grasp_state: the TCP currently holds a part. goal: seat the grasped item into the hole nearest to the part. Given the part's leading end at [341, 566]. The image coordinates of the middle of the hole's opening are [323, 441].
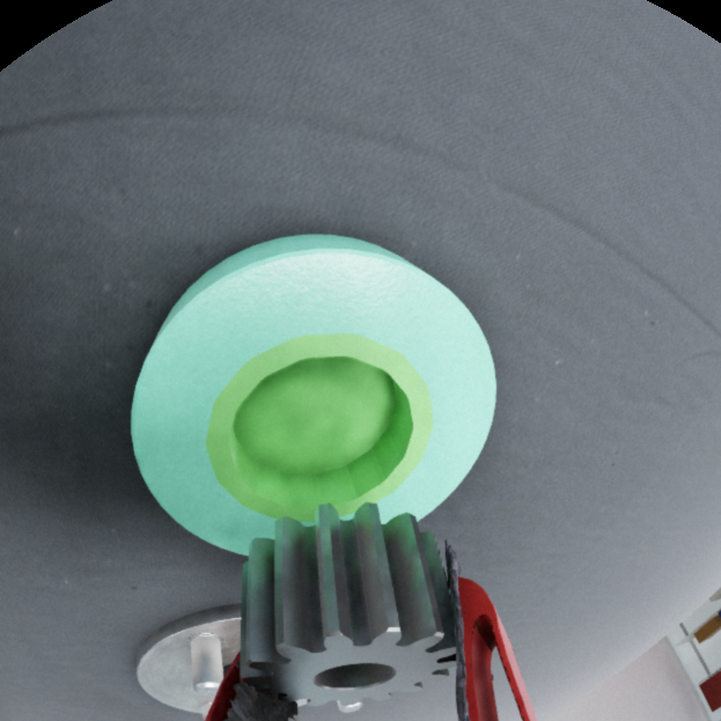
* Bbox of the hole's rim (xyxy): [229, 356, 412, 508]
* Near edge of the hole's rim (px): [303, 359]
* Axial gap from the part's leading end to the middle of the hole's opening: 29.7 mm
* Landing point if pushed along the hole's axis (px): [318, 478]
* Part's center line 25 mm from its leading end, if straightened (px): [371, 671]

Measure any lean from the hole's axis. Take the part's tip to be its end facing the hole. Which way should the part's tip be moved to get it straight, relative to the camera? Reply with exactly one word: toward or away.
away

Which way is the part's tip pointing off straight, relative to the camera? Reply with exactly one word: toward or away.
toward

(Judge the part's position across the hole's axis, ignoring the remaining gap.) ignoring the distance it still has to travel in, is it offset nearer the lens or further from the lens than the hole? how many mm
further from the lens, 11.2 mm

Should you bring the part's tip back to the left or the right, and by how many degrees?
The left, 8°

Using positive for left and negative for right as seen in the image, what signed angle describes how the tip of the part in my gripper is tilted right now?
-8°
